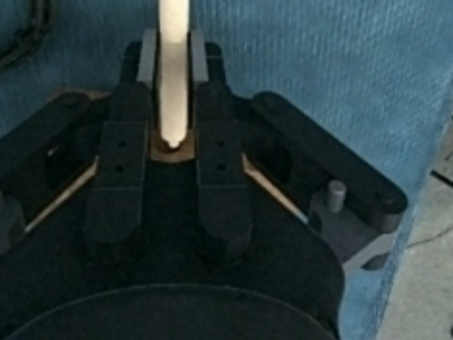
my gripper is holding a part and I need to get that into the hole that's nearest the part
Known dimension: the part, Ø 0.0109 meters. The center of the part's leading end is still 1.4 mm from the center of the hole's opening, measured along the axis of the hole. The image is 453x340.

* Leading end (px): (173, 144)
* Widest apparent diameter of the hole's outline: 27 px
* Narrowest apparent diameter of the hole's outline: 18 px
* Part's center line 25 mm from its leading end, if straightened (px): (175, 100)
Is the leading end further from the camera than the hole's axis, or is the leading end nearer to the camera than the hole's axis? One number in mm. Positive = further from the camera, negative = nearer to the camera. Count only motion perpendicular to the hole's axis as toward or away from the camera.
-1.5
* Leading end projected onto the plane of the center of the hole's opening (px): (173, 146)
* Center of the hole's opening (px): (168, 144)
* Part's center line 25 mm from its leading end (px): (173, 102)
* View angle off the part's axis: 46 degrees
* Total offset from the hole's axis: 3.0 mm
